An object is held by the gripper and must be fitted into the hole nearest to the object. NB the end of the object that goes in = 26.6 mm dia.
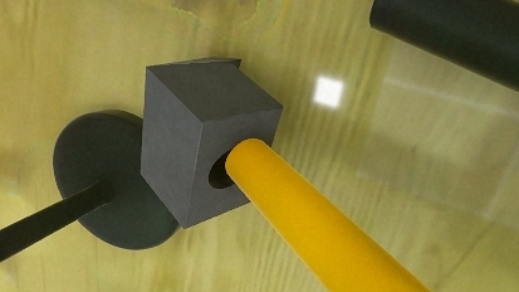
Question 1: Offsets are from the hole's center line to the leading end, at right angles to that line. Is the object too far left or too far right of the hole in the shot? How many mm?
Right, 8.7 mm
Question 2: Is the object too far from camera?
No
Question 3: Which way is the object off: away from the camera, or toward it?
toward
